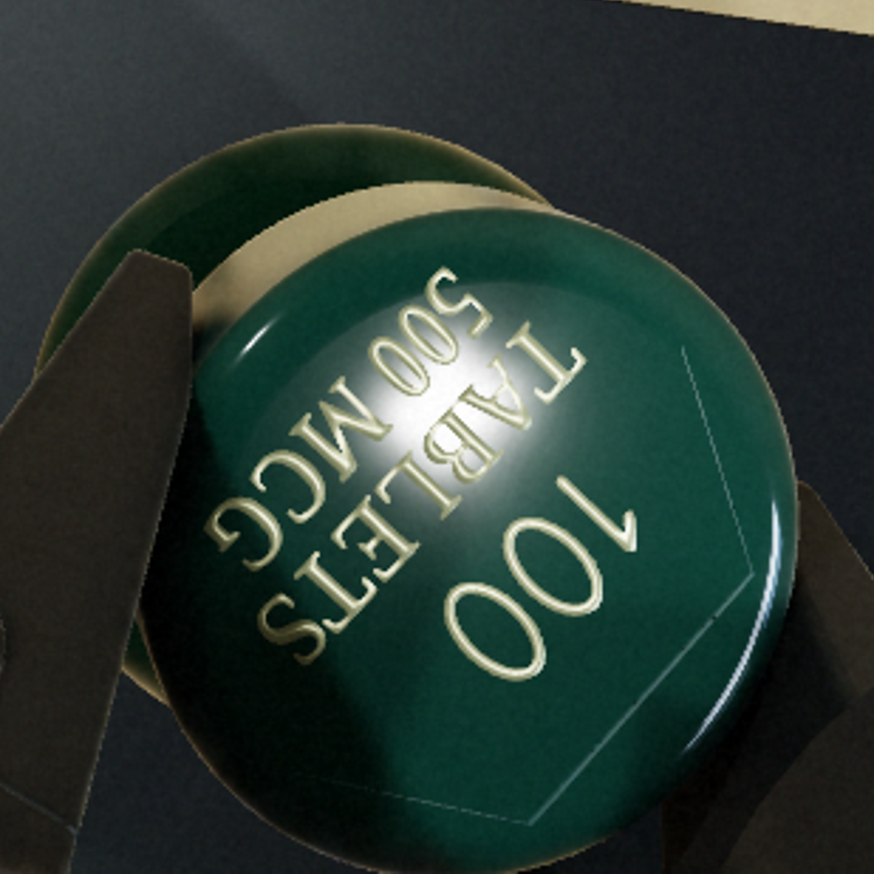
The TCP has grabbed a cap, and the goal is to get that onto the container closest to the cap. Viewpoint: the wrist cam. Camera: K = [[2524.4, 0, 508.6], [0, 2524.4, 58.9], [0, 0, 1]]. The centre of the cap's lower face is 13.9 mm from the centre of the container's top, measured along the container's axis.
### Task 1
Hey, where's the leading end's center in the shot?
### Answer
(418, 483)
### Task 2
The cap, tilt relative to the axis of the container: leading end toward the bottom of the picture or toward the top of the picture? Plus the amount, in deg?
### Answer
17 degrees up
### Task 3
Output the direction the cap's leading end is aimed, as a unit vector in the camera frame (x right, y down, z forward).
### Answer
[-0.26, -0.07, 0.96]
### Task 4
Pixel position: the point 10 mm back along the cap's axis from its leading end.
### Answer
(455, 521)
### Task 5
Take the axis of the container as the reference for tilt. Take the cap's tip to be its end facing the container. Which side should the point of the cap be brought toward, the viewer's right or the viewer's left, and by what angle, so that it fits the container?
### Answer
The viewer's right, 17°
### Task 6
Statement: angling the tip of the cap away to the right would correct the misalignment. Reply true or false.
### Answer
true
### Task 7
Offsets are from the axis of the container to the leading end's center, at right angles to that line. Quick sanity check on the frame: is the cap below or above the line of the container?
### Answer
Below
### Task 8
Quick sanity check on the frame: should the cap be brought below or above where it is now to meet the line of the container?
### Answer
Above
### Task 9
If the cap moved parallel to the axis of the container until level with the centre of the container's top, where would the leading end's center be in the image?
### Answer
(432, 498)
